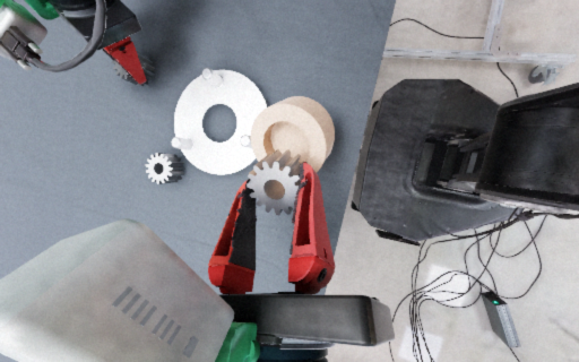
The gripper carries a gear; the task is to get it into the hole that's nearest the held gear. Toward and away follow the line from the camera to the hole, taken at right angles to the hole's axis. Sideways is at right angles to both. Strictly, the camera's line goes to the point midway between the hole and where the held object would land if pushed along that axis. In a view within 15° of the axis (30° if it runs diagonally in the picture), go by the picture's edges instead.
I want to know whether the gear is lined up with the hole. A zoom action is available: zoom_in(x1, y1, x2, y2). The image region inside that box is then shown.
zoom_in(210, 70, 360, 220)
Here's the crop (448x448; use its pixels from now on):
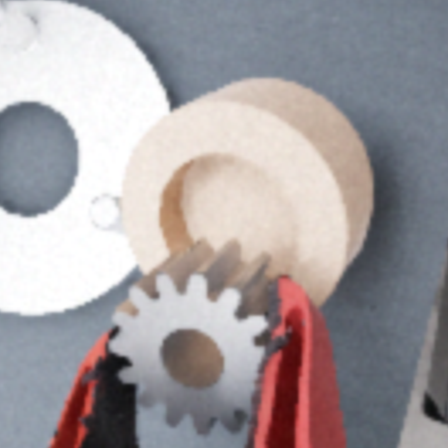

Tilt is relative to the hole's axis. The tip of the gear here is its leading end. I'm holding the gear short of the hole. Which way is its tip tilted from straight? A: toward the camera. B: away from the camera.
B

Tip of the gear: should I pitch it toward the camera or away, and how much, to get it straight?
Toward, 7°
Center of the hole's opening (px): (226, 229)
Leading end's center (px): (227, 314)
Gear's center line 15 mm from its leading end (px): (207, 339)
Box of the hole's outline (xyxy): [159, 153, 298, 296]
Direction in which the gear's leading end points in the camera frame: [0.30, -0.42, 0.86]
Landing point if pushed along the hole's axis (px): (259, 275)
